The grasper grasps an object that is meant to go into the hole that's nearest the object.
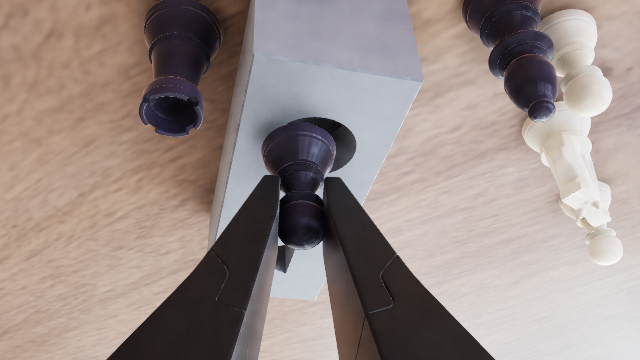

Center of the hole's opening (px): (312, 148)
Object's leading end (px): (298, 150)
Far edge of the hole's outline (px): (313, 175)
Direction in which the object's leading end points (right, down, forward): [-0.05, -0.73, 0.68]
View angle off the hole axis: 48°
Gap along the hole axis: 3.7 mm
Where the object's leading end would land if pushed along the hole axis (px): (298, 140)
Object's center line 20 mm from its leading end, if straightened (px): (300, 210)
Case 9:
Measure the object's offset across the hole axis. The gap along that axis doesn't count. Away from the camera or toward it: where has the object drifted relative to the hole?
Toward it
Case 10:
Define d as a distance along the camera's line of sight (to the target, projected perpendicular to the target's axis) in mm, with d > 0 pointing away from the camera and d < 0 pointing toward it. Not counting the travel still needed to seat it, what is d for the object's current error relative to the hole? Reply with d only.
-3.4
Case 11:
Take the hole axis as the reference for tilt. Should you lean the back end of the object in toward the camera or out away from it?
away
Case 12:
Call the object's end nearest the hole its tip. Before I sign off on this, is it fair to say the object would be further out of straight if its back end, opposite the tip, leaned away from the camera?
No
